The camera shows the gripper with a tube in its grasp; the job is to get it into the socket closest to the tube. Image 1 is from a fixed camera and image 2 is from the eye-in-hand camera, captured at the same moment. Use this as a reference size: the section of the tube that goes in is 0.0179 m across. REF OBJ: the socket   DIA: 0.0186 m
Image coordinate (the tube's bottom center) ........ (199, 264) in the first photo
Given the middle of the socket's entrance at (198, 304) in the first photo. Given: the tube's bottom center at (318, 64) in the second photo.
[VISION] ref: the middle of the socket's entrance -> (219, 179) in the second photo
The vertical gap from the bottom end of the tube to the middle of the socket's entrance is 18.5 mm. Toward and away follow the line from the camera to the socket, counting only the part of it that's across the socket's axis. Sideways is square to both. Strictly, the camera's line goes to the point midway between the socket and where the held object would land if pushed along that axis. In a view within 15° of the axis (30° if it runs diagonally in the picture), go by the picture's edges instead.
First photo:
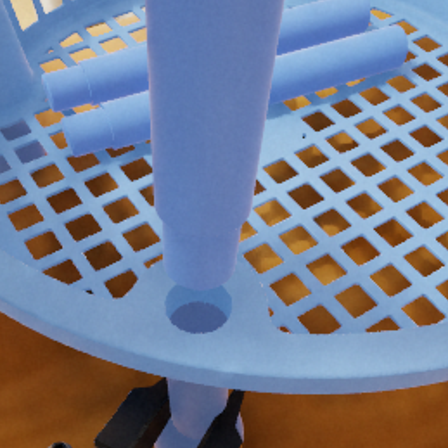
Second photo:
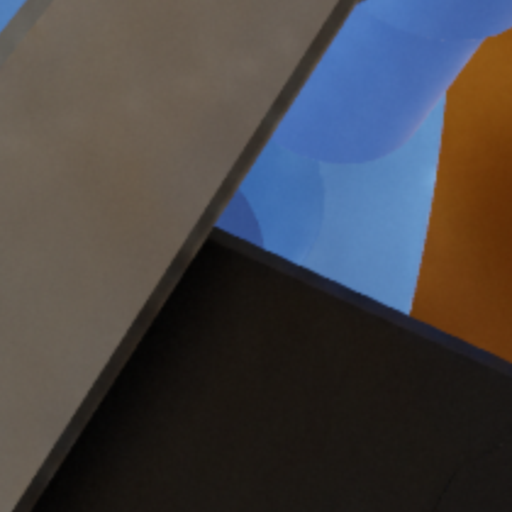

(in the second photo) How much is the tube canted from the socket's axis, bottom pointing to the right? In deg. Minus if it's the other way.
+4
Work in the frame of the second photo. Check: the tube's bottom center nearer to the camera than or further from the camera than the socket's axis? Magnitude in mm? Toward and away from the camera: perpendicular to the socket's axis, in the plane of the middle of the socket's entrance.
further, 0.5 mm
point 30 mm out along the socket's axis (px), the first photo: (198, 231)
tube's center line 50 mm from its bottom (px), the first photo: (210, 65)
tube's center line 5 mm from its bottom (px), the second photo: (343, 28)
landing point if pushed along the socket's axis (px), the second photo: (225, 177)
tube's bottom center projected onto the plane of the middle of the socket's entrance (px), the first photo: (199, 306)
